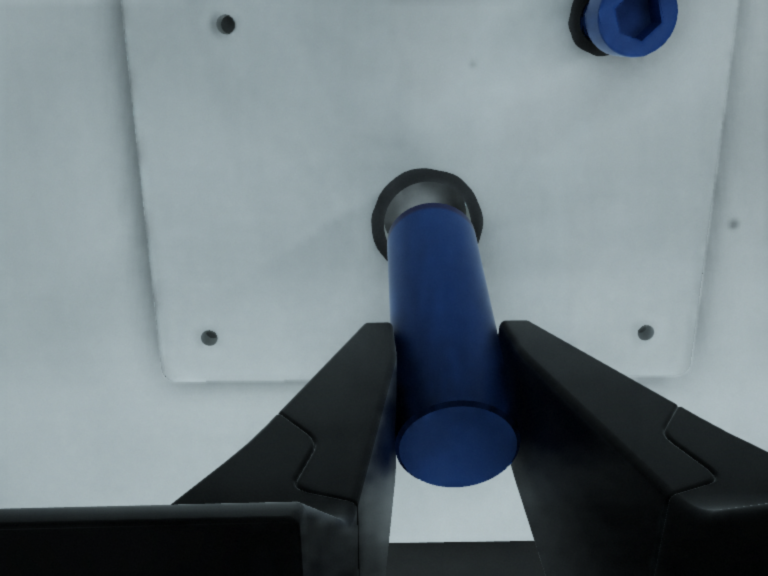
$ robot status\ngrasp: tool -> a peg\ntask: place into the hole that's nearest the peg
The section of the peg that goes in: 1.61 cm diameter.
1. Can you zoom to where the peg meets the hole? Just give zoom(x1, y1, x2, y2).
zoom(220, 110, 570, 460)
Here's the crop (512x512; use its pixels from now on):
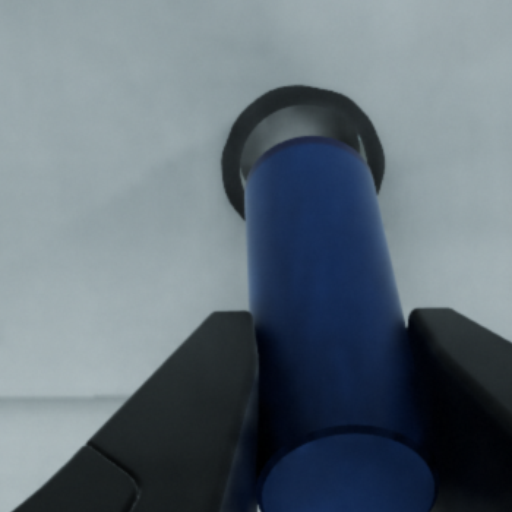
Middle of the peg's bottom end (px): (308, 190)
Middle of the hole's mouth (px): (303, 168)
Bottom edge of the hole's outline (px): (302, 229)
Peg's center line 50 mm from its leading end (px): (348, 493)
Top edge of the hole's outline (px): (304, 104)
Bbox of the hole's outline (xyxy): [240, 104, 367, 228]
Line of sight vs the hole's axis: 14°
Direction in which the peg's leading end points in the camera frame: [-0.02, -0.58, 0.81]
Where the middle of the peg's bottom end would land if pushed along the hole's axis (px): (302, 167)
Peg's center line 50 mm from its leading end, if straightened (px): (353, 347)

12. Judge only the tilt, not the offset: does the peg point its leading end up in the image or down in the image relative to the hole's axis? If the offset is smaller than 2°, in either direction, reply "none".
Up

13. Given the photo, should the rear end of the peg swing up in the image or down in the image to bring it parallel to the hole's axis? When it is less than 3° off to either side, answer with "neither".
Up
